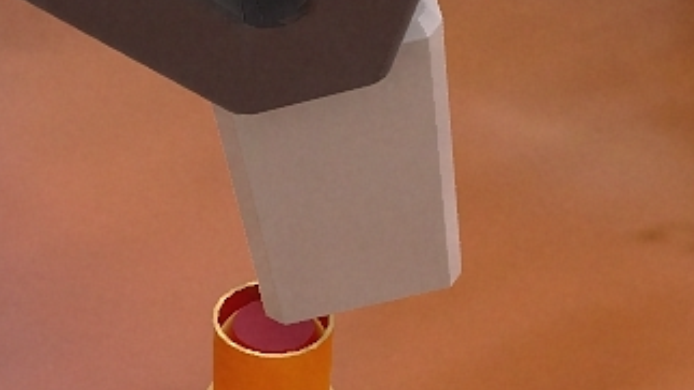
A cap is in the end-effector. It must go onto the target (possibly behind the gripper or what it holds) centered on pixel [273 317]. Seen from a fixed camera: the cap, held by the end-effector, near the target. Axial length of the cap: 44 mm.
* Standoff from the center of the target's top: 9.0 mm
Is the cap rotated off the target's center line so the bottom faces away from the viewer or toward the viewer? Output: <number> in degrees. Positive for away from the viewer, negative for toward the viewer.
+20
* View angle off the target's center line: 50°
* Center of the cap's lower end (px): (347, 224)
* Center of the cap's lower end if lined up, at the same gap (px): (275, 253)
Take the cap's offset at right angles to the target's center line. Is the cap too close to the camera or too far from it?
Too far
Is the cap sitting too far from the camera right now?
Yes
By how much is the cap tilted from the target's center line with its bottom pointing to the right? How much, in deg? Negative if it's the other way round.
+8
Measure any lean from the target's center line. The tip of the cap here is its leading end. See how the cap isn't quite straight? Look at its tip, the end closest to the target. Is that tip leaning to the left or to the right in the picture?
Right
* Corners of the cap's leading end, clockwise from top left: (232, 166), (420, 125), (465, 283), (269, 328)
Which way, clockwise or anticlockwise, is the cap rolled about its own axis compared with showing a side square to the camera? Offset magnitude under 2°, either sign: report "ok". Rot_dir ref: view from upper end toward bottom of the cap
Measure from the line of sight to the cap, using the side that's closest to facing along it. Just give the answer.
Anticlockwise
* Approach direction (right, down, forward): [-0.11, 0.76, 0.64]
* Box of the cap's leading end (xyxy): [232, 125, 465, 328]
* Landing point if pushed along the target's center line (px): (343, 287)
